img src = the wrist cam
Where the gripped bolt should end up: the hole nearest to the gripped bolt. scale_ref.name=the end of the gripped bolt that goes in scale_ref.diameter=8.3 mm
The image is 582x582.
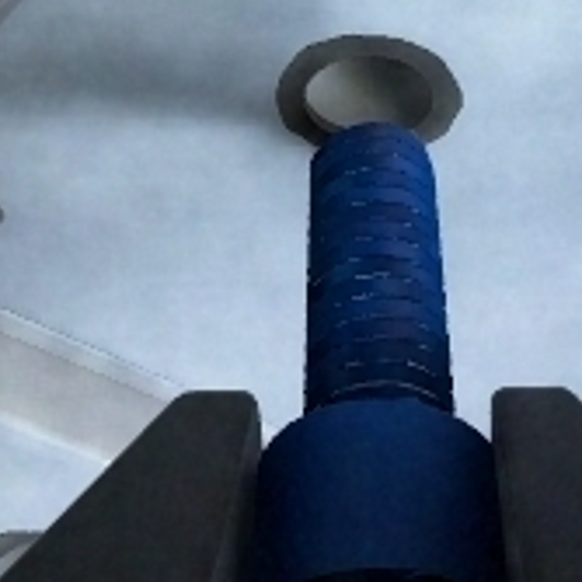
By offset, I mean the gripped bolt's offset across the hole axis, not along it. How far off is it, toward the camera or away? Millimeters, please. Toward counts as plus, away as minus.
-1.8 mm

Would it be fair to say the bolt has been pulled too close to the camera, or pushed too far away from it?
pushed

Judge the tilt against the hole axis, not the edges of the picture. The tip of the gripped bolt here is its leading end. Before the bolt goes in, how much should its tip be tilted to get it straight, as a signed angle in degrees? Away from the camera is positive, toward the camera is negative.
-7.8°
